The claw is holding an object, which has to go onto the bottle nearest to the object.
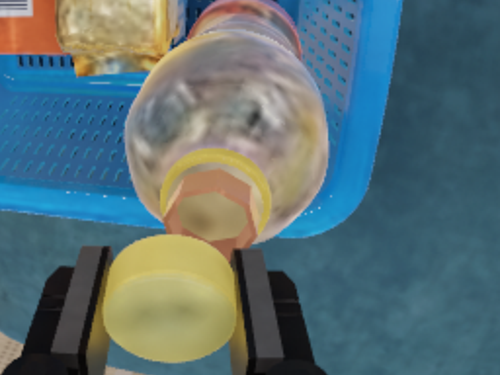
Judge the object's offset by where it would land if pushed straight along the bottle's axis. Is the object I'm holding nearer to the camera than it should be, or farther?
It's farther than it should be.
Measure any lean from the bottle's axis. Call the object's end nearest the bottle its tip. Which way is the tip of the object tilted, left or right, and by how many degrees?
Left, 8 degrees
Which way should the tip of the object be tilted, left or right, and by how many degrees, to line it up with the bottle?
Right, 8 degrees
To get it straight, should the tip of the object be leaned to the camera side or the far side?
Lean it 4° to the far side.
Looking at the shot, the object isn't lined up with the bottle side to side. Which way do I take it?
Right
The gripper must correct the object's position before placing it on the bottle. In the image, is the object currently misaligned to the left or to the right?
To the left
